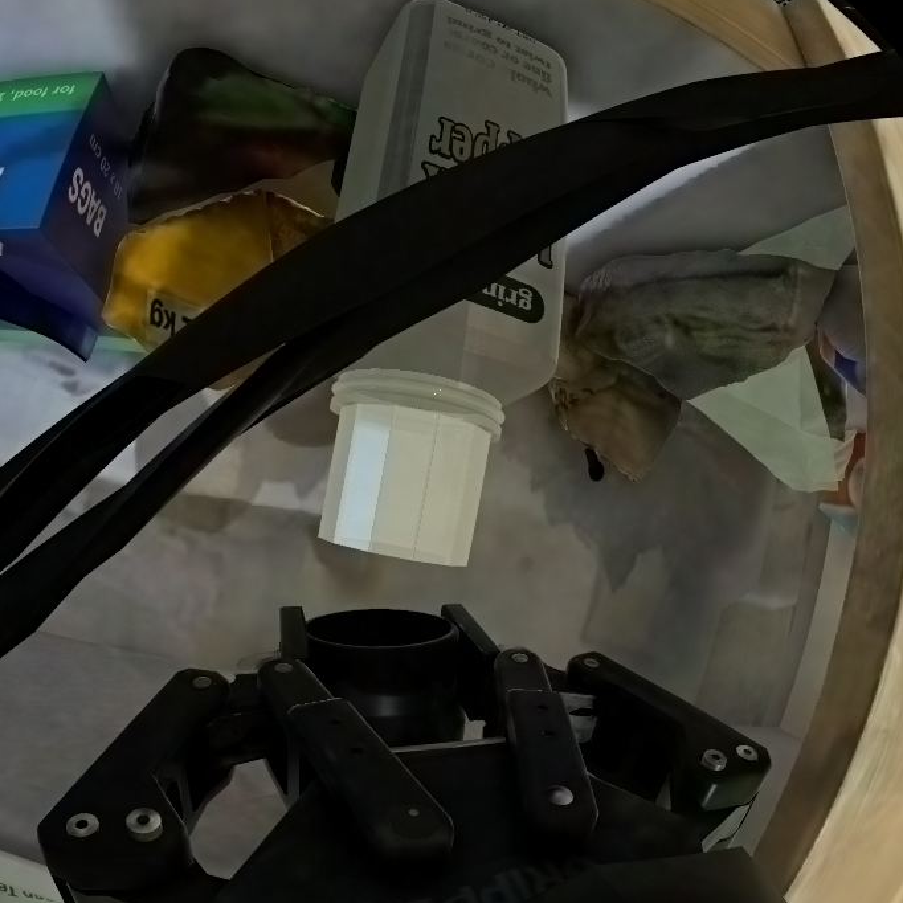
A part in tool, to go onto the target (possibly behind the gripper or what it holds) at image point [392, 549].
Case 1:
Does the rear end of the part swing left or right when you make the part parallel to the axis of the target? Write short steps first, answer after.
Leading end at (378, 625)
30 mm back along its center line: (378, 719)
If it were straight, that would be at (358, 718)
The difference has a component of 19.4 px right
At about 3.24 px/mm, that's 19.4 / 3.24 = 6.0 mm
Its rear end leans asin(6.0 / 30) = 12° that way, so its leading end points left
Final answer: Left
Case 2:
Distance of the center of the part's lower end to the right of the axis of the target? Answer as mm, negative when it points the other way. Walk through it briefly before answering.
Leading end at (378, 625), target at (392, 549)
Gap along the axis ≈ 23.0 mm
Pushed straight on, it lands at (394, 548)
Its miss has a component of 0.9 px right
Scale that way ≈ 3.57 px/mm
Offset = 0.9 / 3.57 = 0.3 mm
Final answer: 0.3
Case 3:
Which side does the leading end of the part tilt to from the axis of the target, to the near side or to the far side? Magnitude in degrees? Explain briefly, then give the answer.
Leading end at (378, 625)
30 mm back along its center line: (378, 719)
If it were straight, that would be at (358, 718)
The difference has a component of 1.3 px to the far side
At about 1.26 px/mm, that's 1.3 / 1.26 = 1.0 mm
Its rear end leans asin(1.0 / 30) = 2° that way, so its leading end points to the near side
Final answer: Near side, 2 degrees
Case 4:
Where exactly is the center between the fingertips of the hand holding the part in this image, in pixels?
(371, 630)
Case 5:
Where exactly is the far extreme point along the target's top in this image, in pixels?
(393, 544)
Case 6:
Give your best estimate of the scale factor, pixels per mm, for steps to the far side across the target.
0.3
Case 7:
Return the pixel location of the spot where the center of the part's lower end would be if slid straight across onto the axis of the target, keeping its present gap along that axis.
(376, 630)
